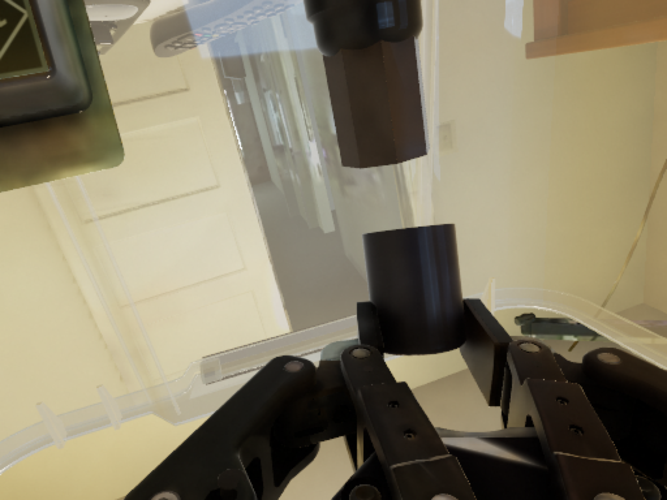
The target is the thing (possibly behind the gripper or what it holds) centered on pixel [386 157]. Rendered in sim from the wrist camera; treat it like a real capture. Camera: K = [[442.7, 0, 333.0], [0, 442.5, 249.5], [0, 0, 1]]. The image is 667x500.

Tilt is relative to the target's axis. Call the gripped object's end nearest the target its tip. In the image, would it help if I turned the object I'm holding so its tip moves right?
No
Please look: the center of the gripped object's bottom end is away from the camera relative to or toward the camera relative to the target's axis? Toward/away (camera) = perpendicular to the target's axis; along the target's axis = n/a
Away
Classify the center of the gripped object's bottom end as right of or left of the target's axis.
Right
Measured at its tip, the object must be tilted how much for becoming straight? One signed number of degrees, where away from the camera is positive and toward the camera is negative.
-20°
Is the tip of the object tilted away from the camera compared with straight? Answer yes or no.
yes
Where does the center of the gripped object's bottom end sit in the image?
(407, 229)
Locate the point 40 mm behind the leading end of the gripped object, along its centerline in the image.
(419, 334)
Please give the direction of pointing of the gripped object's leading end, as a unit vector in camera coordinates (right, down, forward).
[-0.11, -0.99, -0.01]
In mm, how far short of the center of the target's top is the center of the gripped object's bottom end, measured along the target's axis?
30.2 mm
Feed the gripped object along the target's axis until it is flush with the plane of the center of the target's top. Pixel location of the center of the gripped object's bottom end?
(396, 148)
